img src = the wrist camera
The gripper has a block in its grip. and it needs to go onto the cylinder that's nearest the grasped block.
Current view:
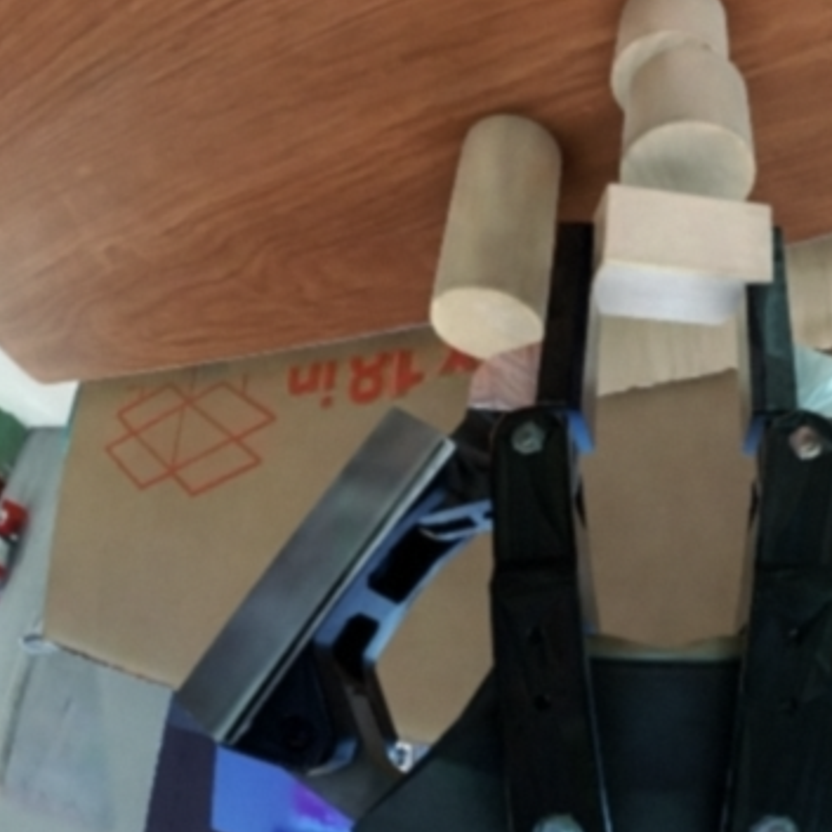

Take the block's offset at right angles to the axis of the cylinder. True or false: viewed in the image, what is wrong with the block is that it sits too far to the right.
False
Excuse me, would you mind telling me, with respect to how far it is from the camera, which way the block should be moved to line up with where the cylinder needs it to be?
Farther from the camera
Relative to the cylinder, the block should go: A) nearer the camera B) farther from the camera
B
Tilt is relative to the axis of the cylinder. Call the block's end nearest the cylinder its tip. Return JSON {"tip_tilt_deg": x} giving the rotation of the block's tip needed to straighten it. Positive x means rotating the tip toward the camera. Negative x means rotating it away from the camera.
{"tip_tilt_deg": -23}
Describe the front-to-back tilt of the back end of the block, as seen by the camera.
Leaning away from the camera
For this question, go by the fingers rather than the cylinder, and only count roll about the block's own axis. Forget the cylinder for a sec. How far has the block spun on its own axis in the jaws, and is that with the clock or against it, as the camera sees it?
15 degrees with the clock
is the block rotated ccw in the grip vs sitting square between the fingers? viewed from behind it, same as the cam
no
